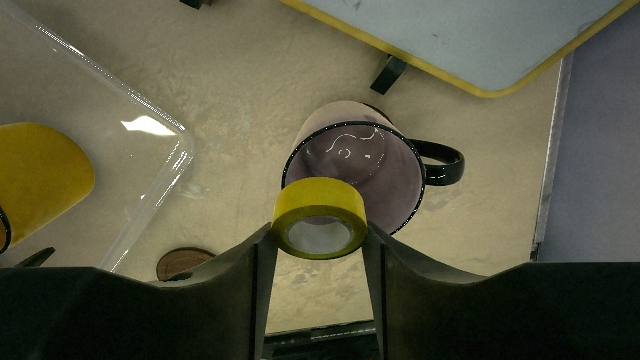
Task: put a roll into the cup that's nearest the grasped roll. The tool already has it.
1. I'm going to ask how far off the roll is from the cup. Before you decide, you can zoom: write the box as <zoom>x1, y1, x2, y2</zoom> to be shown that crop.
<zoom>110, 10, 430, 330</zoom>
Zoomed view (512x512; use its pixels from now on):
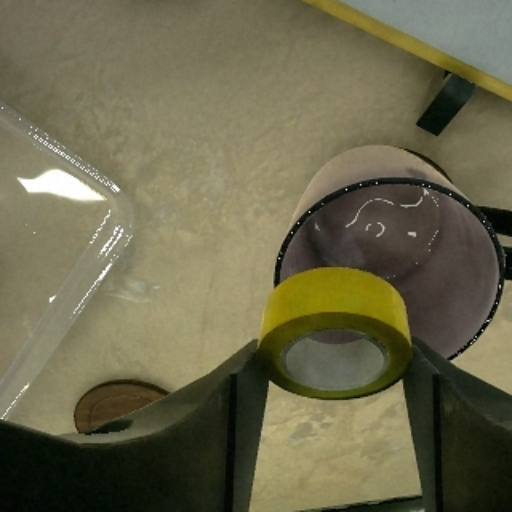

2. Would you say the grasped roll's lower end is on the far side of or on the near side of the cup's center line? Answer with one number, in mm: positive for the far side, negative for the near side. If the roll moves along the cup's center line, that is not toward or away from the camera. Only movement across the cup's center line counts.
-6.1

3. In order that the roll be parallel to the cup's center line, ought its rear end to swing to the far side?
No

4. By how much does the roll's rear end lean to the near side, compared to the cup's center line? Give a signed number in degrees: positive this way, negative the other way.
-17

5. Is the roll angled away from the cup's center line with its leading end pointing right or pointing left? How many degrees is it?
Right, 1 degree

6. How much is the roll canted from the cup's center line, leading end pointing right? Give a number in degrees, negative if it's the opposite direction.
+1
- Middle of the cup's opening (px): (388, 289)
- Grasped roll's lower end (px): (334, 317)
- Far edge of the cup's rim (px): (393, 373)
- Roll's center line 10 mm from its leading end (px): (334, 342)
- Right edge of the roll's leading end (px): (406, 312)
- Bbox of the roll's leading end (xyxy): [263, 266, 405, 357]
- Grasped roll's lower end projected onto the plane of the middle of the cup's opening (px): (335, 280)
